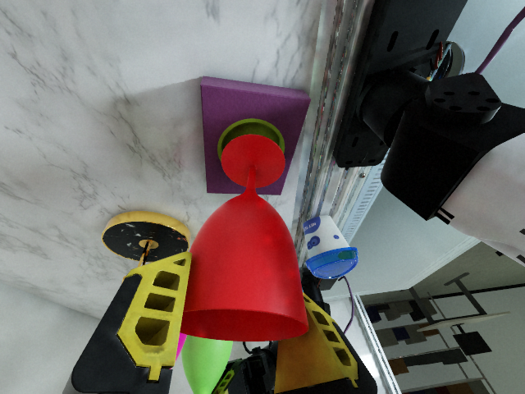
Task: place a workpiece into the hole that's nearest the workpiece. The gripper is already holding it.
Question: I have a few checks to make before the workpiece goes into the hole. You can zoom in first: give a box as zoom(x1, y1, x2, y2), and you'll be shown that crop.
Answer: zoom(130, 84, 440, 394)
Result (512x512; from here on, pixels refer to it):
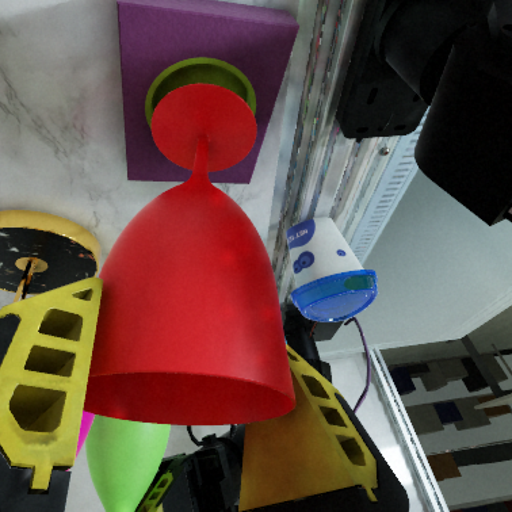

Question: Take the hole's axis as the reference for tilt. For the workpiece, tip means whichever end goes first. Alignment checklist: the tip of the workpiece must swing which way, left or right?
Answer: left

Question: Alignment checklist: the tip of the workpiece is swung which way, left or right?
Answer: right

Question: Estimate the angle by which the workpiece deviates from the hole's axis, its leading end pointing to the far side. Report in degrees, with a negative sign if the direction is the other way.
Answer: 1

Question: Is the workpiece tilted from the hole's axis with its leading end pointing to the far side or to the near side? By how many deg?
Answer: Far side, 1°

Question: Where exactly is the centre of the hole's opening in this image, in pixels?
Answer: [201, 111]

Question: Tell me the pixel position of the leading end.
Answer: [204, 131]

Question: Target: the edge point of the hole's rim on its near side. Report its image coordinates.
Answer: [194, 64]

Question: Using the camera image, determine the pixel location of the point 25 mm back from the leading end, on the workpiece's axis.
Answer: [201, 153]

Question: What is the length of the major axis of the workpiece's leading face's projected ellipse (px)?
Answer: 105 px

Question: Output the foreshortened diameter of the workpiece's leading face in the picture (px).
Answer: 87 px

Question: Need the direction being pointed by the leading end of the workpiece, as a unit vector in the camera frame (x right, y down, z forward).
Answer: [0.03, -0.71, 0.70]

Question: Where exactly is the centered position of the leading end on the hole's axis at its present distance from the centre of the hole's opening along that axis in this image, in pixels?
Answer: [204, 132]

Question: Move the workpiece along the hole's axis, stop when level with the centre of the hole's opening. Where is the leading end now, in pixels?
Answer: [201, 111]
